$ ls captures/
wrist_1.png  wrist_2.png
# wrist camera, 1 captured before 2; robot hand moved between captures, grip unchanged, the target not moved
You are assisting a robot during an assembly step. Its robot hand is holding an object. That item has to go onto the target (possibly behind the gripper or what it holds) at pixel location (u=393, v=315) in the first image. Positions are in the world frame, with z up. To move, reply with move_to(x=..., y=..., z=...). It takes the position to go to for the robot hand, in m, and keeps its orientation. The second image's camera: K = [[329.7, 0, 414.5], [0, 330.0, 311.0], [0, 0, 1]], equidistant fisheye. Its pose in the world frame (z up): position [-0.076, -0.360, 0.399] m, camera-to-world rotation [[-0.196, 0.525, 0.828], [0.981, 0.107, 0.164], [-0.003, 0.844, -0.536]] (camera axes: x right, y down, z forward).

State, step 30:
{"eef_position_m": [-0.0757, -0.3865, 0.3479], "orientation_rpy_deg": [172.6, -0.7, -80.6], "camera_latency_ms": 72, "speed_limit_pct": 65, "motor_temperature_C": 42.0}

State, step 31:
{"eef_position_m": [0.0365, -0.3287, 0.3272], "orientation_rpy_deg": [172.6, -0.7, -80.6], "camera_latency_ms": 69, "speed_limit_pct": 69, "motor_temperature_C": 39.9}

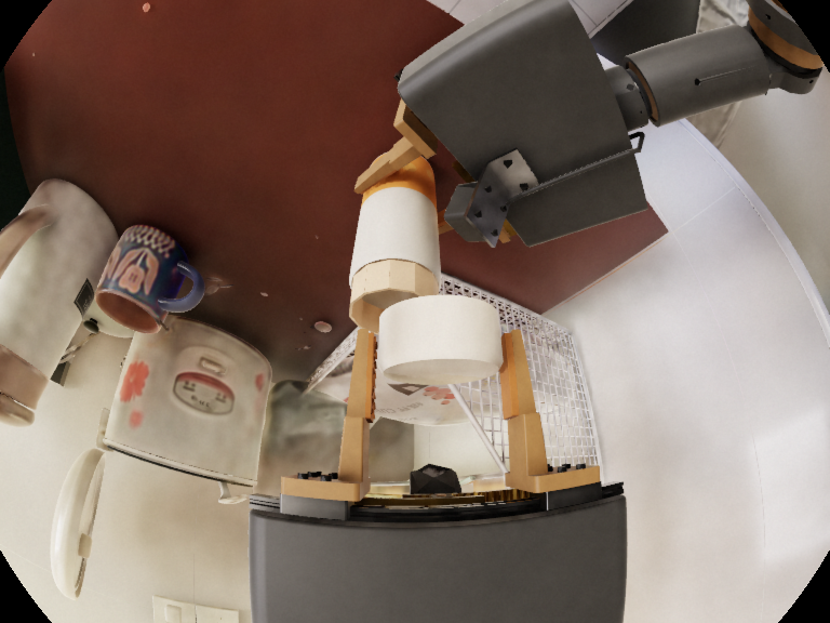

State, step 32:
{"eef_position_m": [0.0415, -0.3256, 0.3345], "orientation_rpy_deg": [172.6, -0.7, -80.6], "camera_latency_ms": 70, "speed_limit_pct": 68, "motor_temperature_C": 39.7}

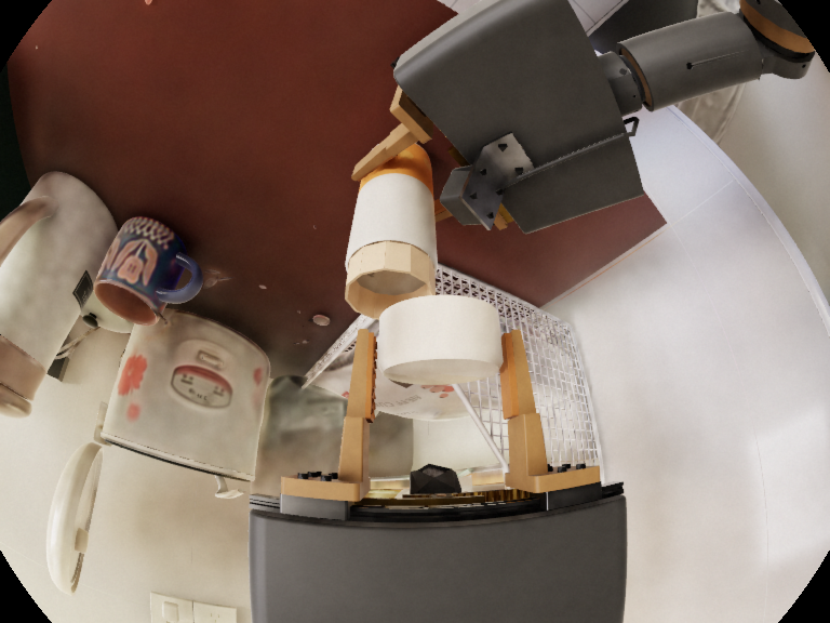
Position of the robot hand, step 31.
[0.0365, -0.3287, 0.3272]
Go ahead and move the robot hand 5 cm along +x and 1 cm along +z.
move_to(x=0.0915, y=-0.3256, z=0.3445)
